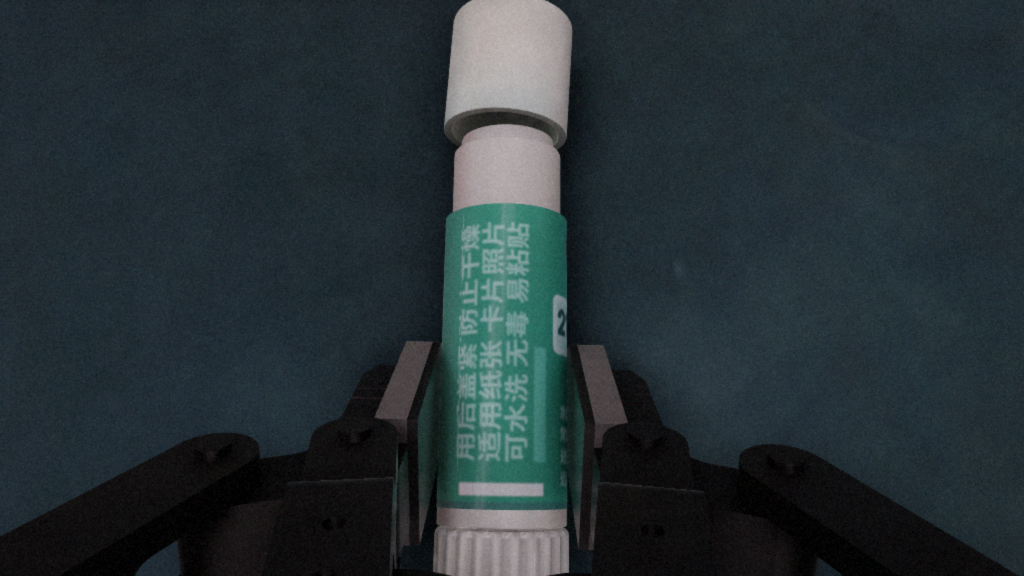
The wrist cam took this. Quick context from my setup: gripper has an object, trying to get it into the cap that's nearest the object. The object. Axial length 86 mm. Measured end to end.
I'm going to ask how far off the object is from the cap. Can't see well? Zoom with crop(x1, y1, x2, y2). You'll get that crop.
crop(290, 40, 820, 570)
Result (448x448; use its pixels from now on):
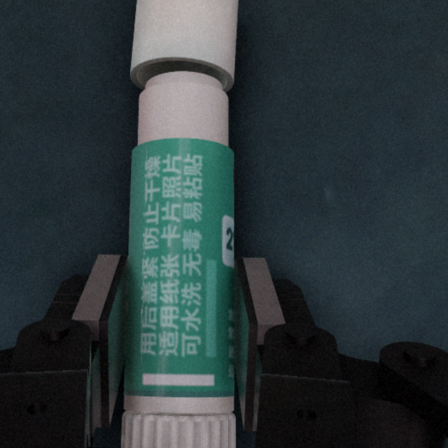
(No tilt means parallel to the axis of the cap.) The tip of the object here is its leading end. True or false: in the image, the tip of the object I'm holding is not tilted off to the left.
False
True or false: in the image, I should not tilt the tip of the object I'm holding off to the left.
True
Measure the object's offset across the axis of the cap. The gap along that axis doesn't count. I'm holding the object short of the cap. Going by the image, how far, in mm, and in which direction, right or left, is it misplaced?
0.6 mm, right
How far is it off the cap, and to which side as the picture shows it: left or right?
0.6 mm to the right
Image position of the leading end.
[183, 87]
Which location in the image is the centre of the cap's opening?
[181, 80]
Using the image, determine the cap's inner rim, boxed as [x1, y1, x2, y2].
[137, 60, 226, 98]
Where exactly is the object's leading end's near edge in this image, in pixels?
[185, 70]
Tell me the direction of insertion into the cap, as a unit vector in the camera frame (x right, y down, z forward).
[0.07, -0.97, 0.23]
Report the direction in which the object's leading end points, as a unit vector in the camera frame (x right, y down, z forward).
[0.01, -0.97, 0.22]
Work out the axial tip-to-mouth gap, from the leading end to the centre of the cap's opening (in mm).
1.6 mm
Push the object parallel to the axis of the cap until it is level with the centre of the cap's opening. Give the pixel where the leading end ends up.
[184, 80]
